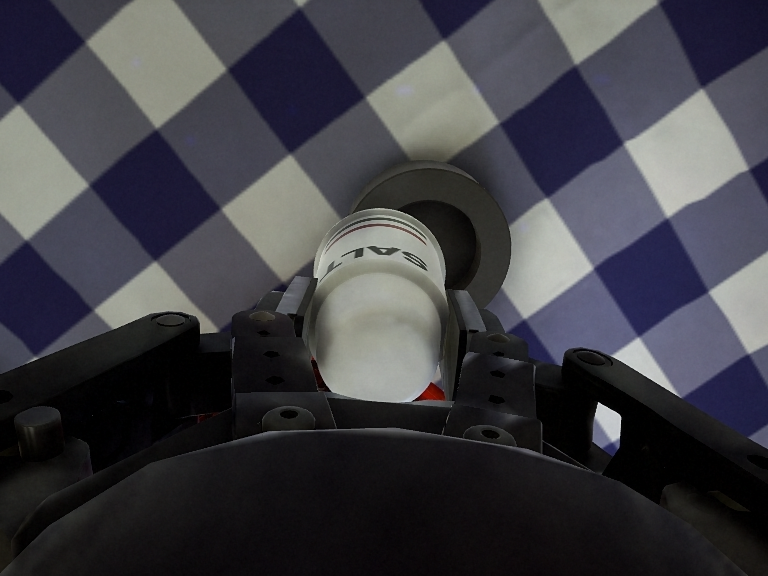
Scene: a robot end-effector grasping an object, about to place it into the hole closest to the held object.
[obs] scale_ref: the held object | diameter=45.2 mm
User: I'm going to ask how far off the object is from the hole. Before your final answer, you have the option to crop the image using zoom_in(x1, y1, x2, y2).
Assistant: zoom_in(170, 70, 550, 450)
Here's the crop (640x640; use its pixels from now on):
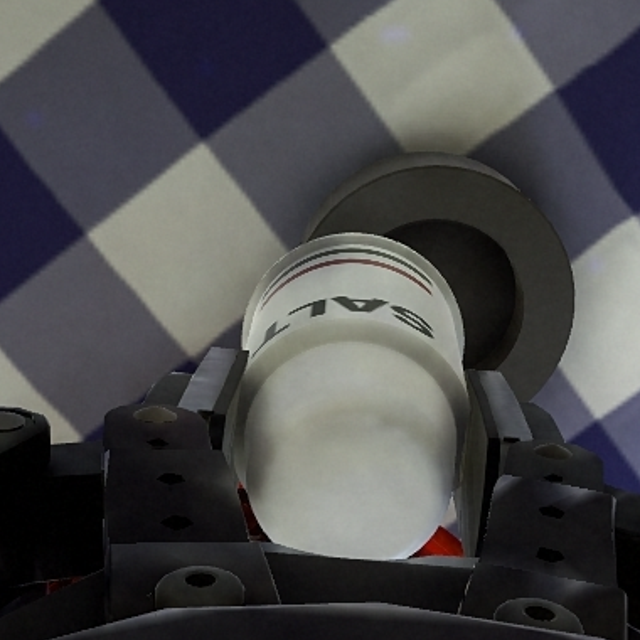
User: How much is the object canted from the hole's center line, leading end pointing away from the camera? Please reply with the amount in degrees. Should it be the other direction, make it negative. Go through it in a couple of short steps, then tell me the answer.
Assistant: If it were straight, the object would be seen about 17° from end-on
It's seen about 17° from end-on
Its tail end leans 17 - 17 = 0°
=> 0
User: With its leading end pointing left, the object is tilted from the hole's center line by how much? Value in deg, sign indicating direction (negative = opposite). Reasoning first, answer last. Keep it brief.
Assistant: Leading end at (353, 340)
50 mm back along its center line: (350, 433)
If it were straight, that would be at (358, 433)
The difference has a component of 7.8 px left
At about 6.26 px/mm, that's 7.8 / 6.26 = 1.2 mm
Its tail end leans asin(1.2 / 50) = 1° that way, so its leading end points right
=> -1
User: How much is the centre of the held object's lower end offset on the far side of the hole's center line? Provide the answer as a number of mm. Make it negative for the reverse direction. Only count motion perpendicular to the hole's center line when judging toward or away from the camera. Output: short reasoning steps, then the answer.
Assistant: Leading end at (353, 340), hole at (433, 309)
Gap along the axis ≈ 46.0 mm
Pushed straight in, it lands at (349, 285)
Its miss has a component of 41.5 px toward the camera
Scale that way ≈ 3.87 px/mm
Offset = 41.5 / 3.87 = 10.7 mm
=> -10.7
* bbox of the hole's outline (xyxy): [342, 219, 524, 395]
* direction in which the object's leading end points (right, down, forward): [0.00, -0.32, 0.95]
